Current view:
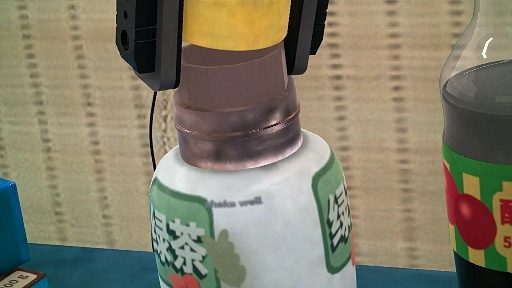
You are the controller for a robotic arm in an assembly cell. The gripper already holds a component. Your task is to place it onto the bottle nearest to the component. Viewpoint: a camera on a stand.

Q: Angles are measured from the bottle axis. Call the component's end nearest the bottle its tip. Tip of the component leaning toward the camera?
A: No
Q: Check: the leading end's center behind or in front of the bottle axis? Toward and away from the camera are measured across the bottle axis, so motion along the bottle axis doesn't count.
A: behind
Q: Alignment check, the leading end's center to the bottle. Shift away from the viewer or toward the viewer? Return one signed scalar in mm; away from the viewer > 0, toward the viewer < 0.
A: -3
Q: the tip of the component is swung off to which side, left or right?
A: left
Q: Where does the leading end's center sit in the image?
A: (222, 24)
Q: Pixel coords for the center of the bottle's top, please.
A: (228, 49)
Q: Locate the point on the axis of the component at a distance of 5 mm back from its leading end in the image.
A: (224, 9)
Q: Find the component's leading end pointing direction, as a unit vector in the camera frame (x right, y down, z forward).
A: [-0.12, 0.88, 0.46]
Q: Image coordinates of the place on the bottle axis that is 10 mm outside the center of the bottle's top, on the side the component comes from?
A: (224, 18)
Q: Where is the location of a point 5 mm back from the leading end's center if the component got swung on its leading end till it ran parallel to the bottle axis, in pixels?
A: (220, 9)
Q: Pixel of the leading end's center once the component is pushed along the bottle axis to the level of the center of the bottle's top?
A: (225, 47)
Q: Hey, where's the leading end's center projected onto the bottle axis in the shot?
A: (225, 27)
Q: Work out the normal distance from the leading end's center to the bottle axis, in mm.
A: 3 mm
